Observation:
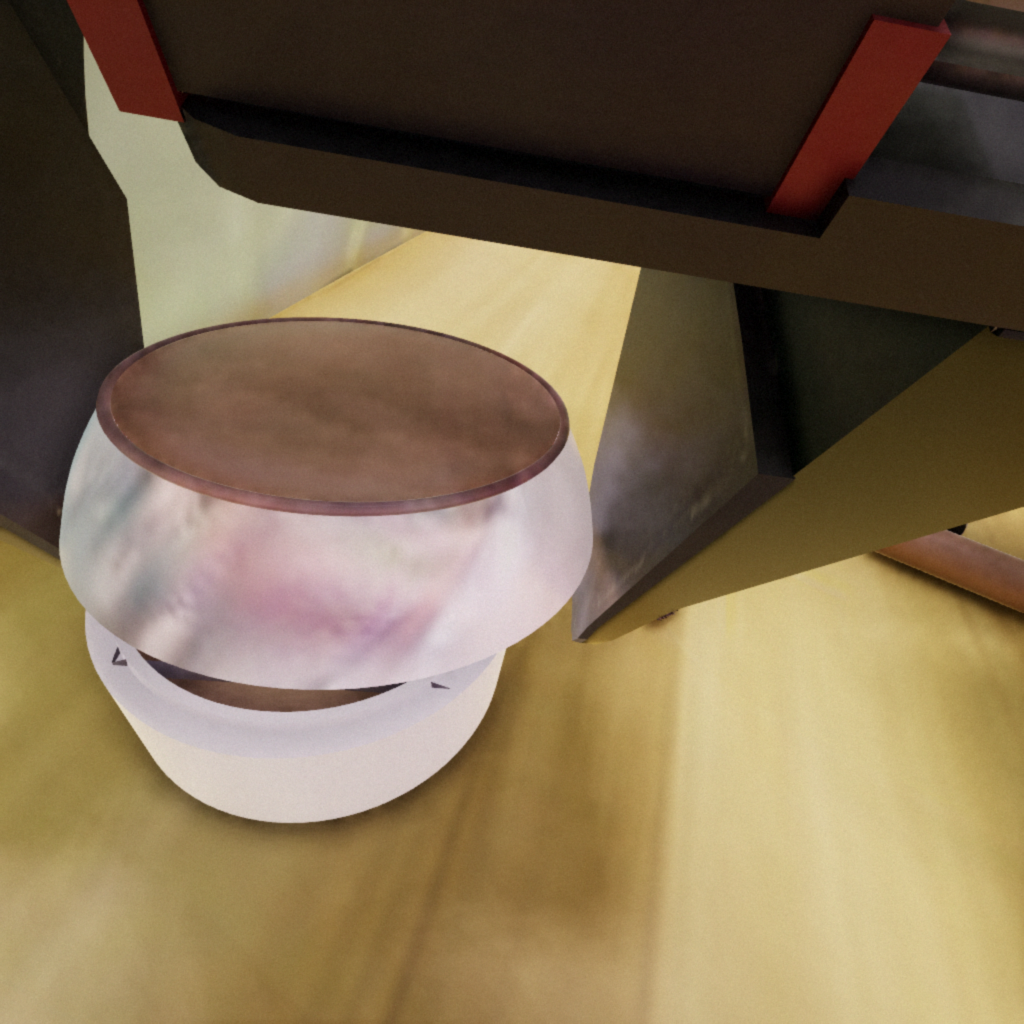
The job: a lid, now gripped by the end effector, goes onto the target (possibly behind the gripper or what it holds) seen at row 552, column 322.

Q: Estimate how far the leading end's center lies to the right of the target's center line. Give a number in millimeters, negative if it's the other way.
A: 6.4
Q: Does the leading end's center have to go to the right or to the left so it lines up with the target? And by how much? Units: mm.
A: 6.4 mm left
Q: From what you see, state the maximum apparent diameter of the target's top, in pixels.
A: 398
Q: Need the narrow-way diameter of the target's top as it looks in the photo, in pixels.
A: 273
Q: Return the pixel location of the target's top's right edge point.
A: [500, 535]
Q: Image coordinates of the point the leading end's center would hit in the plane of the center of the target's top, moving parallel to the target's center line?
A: [361, 578]
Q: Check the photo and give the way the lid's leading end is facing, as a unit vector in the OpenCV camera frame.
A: [-0.15, 0.82, 0.55]
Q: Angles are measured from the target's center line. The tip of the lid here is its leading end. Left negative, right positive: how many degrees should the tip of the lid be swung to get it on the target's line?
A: 3°
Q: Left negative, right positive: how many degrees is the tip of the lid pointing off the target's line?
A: -3°
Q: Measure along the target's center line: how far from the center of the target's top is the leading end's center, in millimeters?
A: 20.3 mm
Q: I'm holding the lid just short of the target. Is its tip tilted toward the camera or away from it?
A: Toward the camera.
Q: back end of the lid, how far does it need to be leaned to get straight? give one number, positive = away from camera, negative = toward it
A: -7°
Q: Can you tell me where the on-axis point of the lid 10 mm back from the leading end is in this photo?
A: [357, 435]
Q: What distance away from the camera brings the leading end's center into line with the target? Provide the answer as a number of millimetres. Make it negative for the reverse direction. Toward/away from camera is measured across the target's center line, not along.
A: 7.5
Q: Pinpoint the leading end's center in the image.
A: [357, 492]
